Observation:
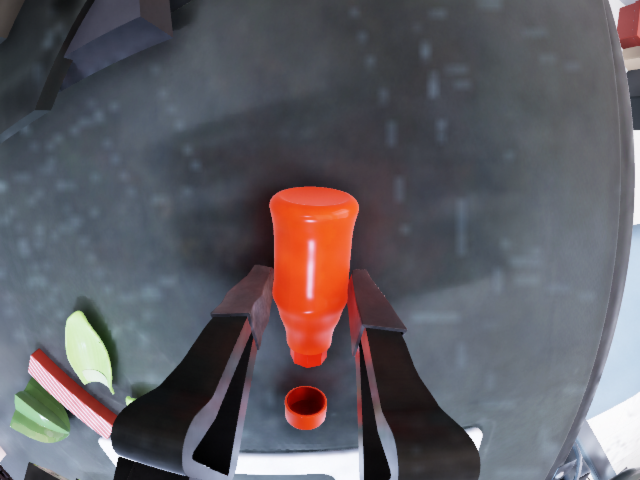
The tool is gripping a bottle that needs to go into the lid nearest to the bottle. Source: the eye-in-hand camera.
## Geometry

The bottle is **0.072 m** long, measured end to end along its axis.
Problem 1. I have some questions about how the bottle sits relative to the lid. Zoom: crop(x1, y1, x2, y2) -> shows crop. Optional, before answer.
crop(220, 210, 470, 460)
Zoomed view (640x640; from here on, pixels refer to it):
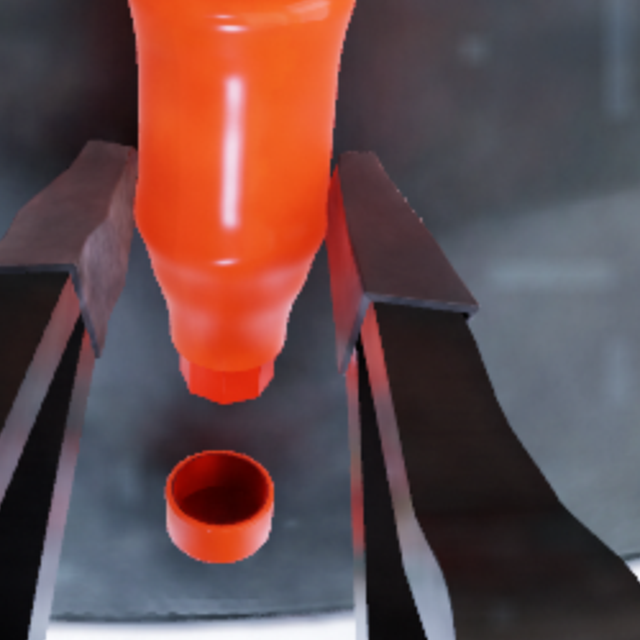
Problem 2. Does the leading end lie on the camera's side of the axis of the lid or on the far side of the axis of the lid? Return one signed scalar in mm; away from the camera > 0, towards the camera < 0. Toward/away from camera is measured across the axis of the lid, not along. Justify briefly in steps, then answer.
Leading end at (226, 372), lid at (220, 488)
Gap along the axis ≈ 26.1 mm
Pushed straight in, it lands at (222, 468)
Its miss has a component of 19.4 px away from the camera
Scale that way ≈ 3.94 px/mm
Offset = 19.4 / 3.94 = 4.9 mm
=> 4.9
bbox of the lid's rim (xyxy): [174, 454, 266, 523]
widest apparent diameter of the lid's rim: 92 px
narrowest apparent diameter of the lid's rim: 69 px
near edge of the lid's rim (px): (218, 524)
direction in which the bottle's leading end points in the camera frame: [-0.05, 0.92, 0.39]
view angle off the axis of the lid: 39°
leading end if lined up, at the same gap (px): (224, 392)
